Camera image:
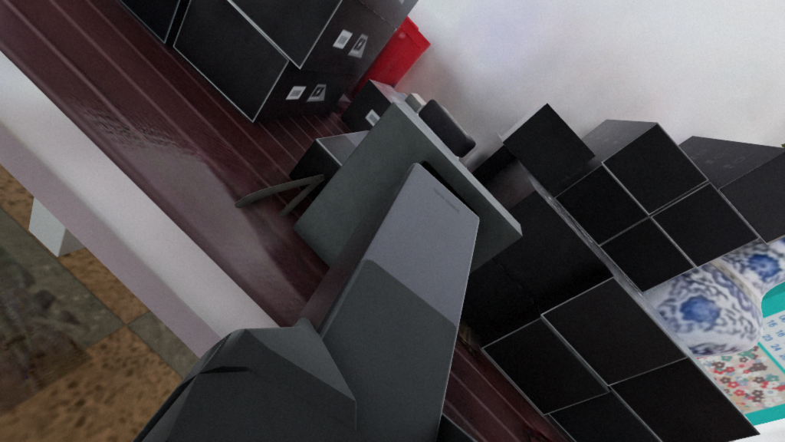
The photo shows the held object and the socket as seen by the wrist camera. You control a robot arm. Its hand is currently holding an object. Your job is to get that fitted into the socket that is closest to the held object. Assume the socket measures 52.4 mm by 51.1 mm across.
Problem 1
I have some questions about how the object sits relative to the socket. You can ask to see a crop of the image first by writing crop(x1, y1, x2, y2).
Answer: crop(240, 92, 590, 442)
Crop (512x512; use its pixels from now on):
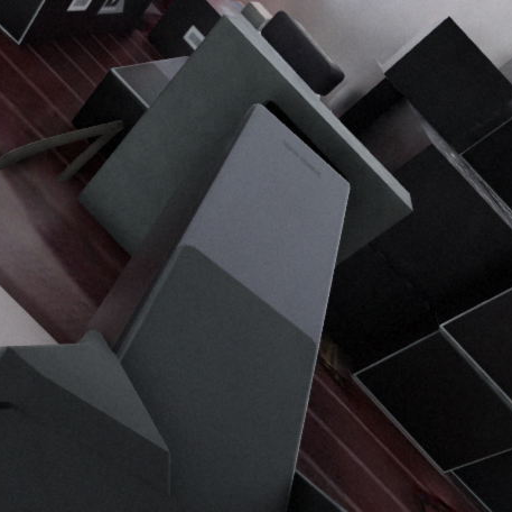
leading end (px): [267, 173]
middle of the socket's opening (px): [270, 177]
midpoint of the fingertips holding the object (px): [161, 403]
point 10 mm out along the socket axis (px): [265, 183]
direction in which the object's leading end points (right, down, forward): [0.33, -0.63, 0.70]
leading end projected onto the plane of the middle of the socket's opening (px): [274, 164]
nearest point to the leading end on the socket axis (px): [262, 187]
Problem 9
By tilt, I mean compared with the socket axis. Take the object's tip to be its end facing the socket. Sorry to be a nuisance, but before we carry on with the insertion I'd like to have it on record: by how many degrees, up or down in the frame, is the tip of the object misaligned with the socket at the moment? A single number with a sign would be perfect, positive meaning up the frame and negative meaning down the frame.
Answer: +21°
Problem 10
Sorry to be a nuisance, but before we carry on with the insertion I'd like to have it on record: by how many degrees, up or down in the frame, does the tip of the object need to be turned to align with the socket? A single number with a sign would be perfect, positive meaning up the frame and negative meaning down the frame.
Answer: -21°
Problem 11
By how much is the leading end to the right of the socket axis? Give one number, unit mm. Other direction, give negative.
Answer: 2
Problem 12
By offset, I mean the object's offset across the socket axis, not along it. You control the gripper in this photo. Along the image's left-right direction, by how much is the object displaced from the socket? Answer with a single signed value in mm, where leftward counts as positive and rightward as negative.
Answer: -2 mm
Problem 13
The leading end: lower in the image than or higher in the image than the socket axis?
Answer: higher
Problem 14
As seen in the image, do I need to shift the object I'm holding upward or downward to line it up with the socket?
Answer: downward
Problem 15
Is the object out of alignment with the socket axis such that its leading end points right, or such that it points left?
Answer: right
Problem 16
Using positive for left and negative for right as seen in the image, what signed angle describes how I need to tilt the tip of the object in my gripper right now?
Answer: 2°
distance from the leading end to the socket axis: 6 mm
